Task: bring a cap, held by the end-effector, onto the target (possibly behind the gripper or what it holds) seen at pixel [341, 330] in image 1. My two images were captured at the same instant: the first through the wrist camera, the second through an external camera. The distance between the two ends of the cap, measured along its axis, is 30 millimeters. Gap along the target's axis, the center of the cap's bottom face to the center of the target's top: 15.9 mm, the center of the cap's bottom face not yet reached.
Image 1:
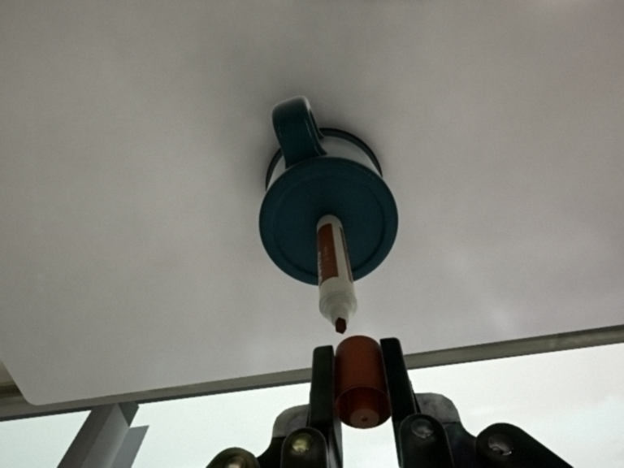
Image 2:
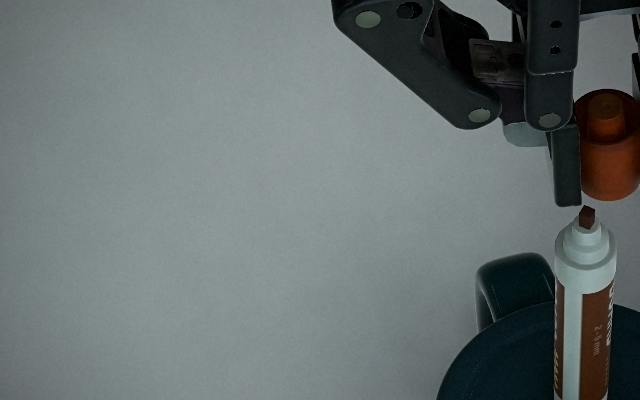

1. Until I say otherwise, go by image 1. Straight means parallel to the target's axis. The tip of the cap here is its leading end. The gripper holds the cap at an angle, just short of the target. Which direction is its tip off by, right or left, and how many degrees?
Right, 3.2 degrees

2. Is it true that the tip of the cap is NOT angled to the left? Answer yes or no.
yes

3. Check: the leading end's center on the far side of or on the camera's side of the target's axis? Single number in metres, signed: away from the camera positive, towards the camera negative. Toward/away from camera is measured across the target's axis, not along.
-0.0001
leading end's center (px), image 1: (358, 354)
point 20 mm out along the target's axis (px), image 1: (345, 363)
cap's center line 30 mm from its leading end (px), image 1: (364, 418)
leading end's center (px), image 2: (608, 175)
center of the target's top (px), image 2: (587, 211)
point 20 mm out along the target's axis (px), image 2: (588, 168)
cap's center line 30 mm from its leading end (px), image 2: (605, 106)
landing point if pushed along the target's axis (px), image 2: (607, 208)
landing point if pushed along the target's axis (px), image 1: (354, 328)

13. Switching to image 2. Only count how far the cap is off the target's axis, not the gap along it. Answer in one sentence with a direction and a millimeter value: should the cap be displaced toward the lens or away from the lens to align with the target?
It should be displaced 1.0 mm toward the lens.

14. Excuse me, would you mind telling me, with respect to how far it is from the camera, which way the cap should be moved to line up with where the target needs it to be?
Nearer the camera
